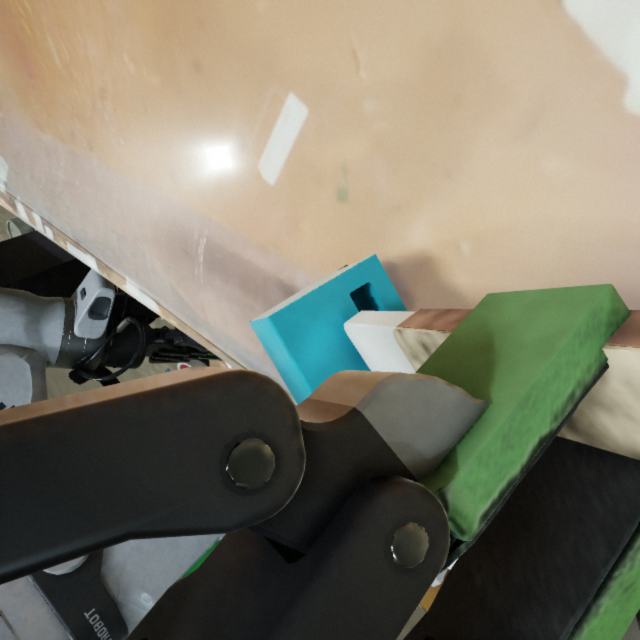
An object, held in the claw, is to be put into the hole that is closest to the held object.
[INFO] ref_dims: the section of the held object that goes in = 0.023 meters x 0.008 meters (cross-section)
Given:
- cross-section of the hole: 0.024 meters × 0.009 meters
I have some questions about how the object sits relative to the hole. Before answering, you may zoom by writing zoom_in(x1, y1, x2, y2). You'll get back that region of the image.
zoom_in(270, 260, 460, 450)
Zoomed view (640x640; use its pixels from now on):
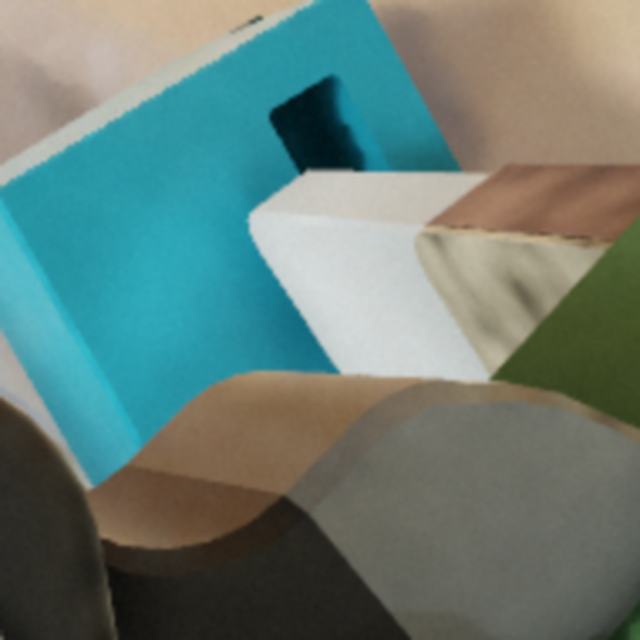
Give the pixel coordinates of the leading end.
(324, 283)
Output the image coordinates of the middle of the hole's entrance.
(357, 192)
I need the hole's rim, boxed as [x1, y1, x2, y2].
[265, 70, 446, 313]
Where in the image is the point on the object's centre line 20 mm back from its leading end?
(407, 298)
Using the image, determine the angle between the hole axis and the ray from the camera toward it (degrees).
21
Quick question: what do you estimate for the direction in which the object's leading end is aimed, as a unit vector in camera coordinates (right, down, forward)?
[-0.28, -0.02, 0.96]
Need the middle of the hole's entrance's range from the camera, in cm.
18.2 cm
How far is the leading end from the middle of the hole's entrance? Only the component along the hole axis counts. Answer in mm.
4.3 mm
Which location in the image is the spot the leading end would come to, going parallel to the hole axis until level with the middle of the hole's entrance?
(310, 282)
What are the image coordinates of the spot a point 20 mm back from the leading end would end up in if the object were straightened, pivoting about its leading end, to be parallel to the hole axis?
(401, 284)
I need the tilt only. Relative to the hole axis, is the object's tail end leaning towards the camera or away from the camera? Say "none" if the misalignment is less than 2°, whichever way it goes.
none
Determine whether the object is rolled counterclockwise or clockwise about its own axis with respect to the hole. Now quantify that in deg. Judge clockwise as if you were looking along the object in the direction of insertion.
5° counterclockwise
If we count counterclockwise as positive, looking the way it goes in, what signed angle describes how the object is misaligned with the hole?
5°
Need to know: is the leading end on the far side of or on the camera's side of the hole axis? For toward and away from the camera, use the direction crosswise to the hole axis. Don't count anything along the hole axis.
Camera's side
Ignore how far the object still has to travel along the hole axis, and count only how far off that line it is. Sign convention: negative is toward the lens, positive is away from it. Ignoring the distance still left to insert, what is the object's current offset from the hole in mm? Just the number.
-5.7
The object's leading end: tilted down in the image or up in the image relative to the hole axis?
Up
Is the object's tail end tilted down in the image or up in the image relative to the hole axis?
Down
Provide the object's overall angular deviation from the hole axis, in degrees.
4
